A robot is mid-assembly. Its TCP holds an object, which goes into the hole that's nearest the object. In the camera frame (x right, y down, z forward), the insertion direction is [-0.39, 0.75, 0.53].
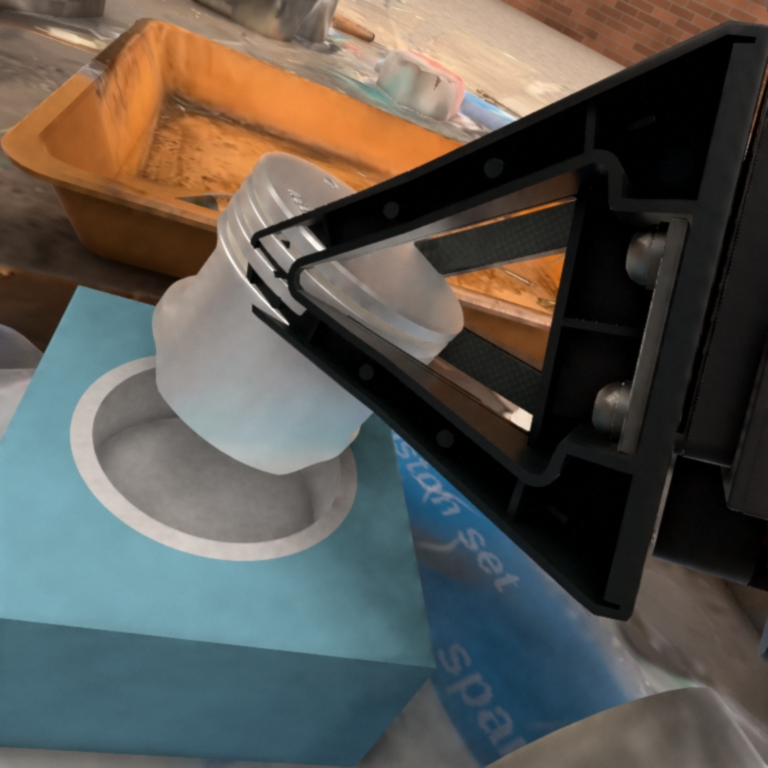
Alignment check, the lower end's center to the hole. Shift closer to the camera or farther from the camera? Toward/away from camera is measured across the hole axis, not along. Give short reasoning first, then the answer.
Lower end at (248, 384), hole at (225, 442)
Gap along the axis ≈ 10.3 mm
Pushed straight in, it lands at (236, 416)
Its miss has a component of 28.6 px farther from the camera
Scale that way ≈ 2.77 px/mm
Offset = 28.6 / 2.77 = 10.3 mm
Final answer: closer
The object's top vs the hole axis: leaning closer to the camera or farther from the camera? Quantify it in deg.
4° farther
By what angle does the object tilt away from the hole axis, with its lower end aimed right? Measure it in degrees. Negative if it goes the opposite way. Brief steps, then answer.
Lower end at (248, 384)
30 mm back along its center line: (324, 293)
If it were straight, that would be at (287, 278)
The difference has a component of 40.1 px right
At about 4.7 px/mm, that's 40.1 / 4.7 = 8.5 mm
Its top leans asin(8.5 / 30) = 16° that way, so its lower end points left
Final answer: -16
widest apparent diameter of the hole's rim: 254 px
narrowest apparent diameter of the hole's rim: 171 px
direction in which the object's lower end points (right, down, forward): [-0.64, 0.66, 0.39]
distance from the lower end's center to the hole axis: 10.3 mm
